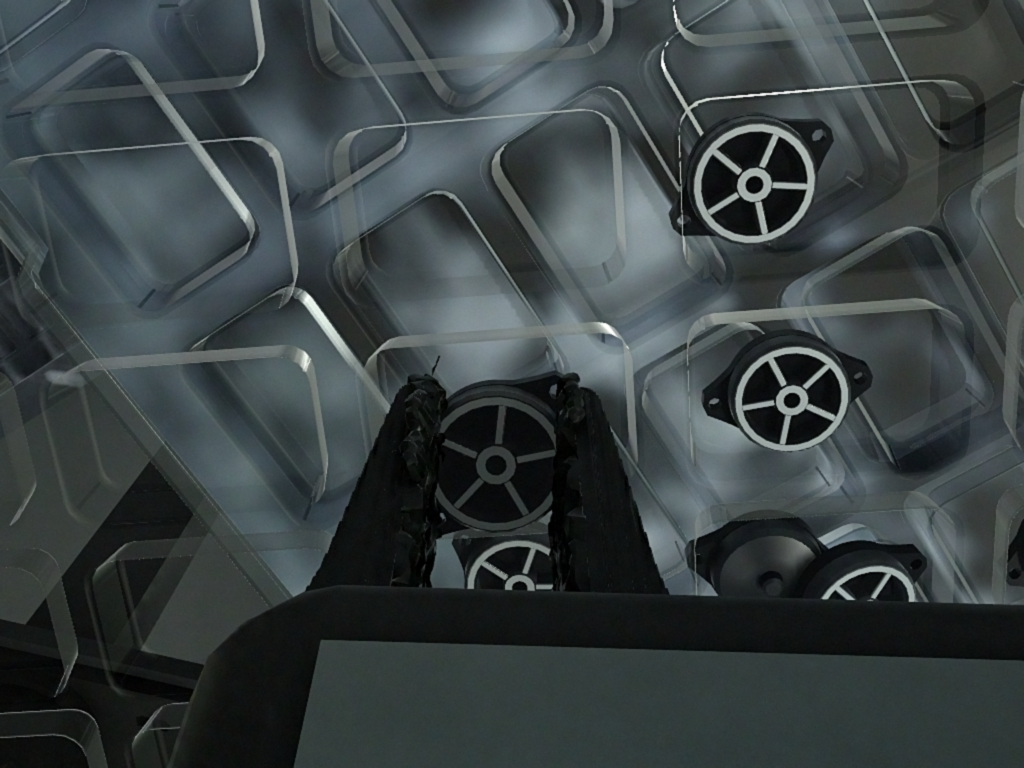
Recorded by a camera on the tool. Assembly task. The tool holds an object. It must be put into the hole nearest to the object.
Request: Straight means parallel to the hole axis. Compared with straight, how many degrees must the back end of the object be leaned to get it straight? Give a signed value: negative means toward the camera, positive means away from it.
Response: +8°

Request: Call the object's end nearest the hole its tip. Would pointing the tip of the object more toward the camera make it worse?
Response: No

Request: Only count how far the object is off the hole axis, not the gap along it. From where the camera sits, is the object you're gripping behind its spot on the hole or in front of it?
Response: In front

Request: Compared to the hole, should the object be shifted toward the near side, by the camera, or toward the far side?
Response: Toward the far side, 8 mm.

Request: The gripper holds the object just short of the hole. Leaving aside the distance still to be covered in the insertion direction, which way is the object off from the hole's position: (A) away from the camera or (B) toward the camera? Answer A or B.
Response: B
